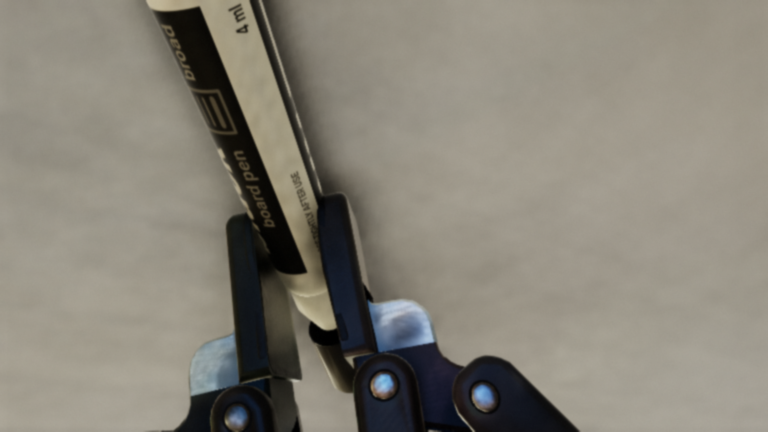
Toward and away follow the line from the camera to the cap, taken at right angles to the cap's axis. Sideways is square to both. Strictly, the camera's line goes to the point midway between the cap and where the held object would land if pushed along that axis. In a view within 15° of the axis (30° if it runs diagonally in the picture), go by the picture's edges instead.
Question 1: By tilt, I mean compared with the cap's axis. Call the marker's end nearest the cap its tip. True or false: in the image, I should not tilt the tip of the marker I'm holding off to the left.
True

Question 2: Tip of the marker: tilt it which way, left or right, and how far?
5° to the right
